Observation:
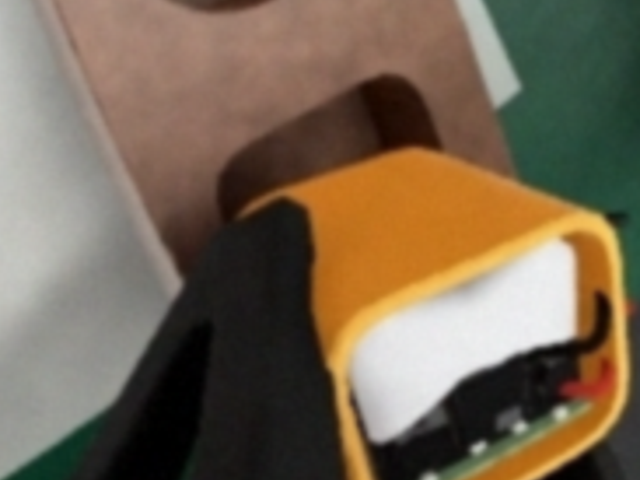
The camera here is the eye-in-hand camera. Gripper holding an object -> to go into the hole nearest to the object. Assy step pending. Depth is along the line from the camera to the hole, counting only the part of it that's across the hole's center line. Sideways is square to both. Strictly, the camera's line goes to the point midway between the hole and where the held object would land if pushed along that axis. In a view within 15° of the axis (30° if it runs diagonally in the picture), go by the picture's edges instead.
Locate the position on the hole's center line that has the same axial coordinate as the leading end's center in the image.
(411, 237)
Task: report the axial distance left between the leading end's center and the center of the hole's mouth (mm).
17
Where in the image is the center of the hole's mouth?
(351, 211)
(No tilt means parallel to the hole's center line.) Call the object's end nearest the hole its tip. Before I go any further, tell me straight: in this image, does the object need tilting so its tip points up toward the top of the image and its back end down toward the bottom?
No
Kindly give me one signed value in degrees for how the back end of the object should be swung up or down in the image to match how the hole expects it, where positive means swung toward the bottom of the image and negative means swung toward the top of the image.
-7°
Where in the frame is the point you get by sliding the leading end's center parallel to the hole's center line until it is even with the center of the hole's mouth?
(297, 237)
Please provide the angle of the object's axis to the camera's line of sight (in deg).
35
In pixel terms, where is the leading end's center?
(352, 267)
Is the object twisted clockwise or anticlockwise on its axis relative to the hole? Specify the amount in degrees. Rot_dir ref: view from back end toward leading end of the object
9° clockwise
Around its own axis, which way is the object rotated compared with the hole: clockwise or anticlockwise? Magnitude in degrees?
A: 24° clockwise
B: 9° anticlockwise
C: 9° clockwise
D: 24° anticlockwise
C
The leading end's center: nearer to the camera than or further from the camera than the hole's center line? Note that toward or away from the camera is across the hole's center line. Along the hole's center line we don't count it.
nearer
